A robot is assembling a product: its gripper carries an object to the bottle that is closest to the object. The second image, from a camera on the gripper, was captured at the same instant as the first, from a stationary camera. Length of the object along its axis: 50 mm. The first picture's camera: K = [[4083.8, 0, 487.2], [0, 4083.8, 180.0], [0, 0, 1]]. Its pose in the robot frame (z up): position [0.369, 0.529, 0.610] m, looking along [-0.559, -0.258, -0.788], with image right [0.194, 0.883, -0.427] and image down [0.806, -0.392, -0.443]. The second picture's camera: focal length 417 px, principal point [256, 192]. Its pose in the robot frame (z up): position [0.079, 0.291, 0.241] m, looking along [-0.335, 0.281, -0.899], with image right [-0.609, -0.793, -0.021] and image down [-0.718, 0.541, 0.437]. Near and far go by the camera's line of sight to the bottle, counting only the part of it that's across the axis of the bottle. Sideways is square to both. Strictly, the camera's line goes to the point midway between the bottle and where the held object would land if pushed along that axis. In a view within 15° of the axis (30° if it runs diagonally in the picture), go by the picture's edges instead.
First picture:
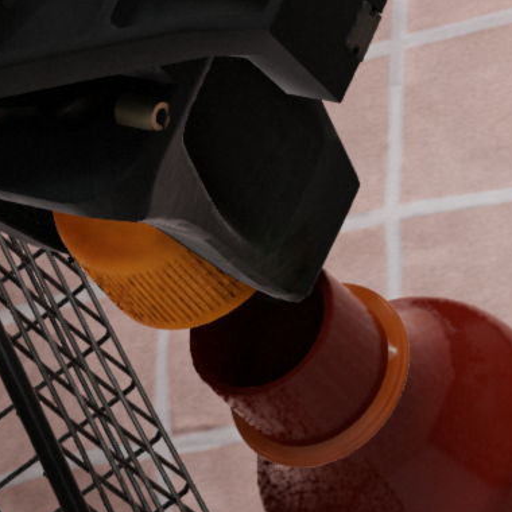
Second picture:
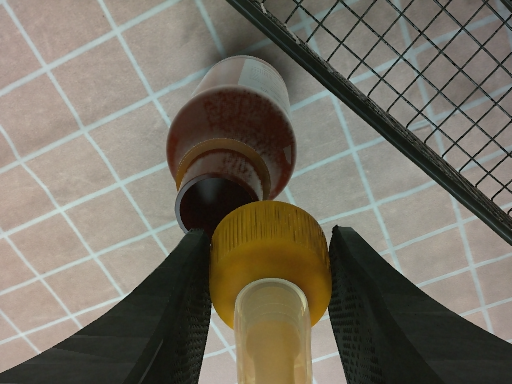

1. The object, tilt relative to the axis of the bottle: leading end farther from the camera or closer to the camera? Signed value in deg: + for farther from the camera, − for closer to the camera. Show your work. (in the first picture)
Leading end at [198, 234]
10 mm back along its center line: [166, 203]
If it were straight, that would be at [166, 204]
The difference has a component of 1.0 px farther from the camera
At about 5.11 px/mm, that's 1.0 / 5.11 = 0.2 mm
Its back end leans asin(0.2 / 10) = 1° that way, so its leading end points closer to the camera
So: -1

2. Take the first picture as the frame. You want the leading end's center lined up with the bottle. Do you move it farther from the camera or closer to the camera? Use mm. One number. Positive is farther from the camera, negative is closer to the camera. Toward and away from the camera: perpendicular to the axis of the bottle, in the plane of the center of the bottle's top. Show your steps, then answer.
The first picture: leading end at [198, 234], bottle at [260, 321]
The second picture: leading end at [268, 250], bottle at [217, 212]
Let g be the gap along the axis, d the offset away from the first picture's camera, and s the offset downward in the first picture
s ≈ -3.7 mm
In the first picture it looks 15.5 mm out along the axis: 0.63 g + 0.78 d = 15.5
In the second picture it looks 16.0 mm across the axis (right is positive): 0.99 d + 0.16 s = 16.0
Solving: g = 3.9 mm, d = 16.8 mm
So: -16.8

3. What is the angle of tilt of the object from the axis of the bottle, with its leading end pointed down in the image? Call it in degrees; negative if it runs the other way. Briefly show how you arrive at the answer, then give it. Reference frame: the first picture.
Leading end at [198, 234]
10 mm back along its center line: [166, 203]
If it were straight, that would be at [166, 204]
The difference has a component of 1.2 px up in the image
At about 6.78 px/mm, that's 1.2 / 6.78 = 0.2 mm
Its back end leans asin(0.2 / 10) = 1° that way, so its leading end points down in the image
So: 1

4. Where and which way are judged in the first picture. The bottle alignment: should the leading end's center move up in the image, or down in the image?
Down
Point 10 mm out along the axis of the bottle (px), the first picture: [227, 293]
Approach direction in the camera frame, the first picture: [0.43, 0.44, 0.79]
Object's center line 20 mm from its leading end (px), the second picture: [270, 299]
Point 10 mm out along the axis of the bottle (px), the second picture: [213, 231]
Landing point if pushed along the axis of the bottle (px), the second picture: [268, 242]
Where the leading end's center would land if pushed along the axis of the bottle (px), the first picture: [211, 245]
